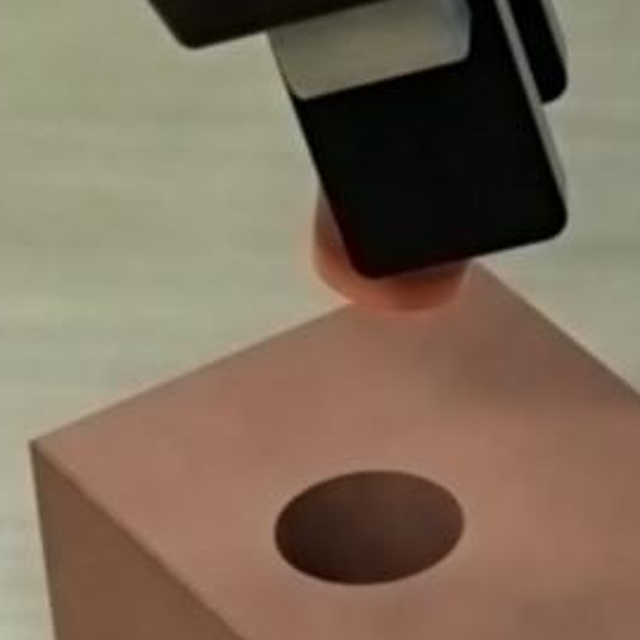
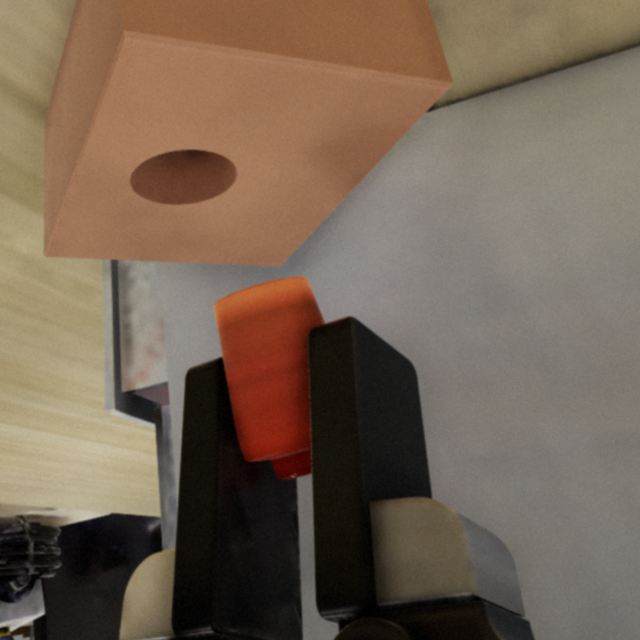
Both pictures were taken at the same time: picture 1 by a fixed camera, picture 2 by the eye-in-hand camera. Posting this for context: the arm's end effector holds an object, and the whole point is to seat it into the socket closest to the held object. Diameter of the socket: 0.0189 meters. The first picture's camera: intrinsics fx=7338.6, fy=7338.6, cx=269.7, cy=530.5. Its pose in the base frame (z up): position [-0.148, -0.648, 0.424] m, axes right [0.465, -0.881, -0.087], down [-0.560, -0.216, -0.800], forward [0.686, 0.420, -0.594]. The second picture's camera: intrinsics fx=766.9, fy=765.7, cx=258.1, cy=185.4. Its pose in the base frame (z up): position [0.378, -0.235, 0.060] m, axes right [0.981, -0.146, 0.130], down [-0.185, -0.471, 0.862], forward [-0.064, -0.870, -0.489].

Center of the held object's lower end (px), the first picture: [387, 267]
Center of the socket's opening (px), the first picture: [369, 527]
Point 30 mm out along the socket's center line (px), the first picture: [344, 279]
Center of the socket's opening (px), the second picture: [184, 178]
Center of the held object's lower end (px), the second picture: [260, 291]
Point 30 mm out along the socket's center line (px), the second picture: [199, 340]
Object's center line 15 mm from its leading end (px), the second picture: [286, 384]
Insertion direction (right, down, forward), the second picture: [-0.13, -0.86, 0.49]
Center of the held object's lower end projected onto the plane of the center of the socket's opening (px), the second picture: [242, 163]
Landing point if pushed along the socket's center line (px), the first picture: [406, 464]
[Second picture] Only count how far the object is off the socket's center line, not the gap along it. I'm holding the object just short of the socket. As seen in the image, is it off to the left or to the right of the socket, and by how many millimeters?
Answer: To the right, 10 mm
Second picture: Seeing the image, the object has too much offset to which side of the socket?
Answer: The right
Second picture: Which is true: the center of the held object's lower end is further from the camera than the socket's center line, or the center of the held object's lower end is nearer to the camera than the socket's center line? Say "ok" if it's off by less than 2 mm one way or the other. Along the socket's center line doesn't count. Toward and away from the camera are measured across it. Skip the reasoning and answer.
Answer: Nearer
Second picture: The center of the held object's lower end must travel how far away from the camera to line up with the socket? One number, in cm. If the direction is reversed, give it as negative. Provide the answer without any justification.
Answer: 0.3
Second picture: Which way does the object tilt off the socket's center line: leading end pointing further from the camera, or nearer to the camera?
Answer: Nearer
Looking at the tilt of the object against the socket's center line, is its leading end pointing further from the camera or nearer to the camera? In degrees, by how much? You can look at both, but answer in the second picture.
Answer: 12 deg nearer
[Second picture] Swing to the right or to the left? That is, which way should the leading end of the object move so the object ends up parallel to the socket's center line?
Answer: Right
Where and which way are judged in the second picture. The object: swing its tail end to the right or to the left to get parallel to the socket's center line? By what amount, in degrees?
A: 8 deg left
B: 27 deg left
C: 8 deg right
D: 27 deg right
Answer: A
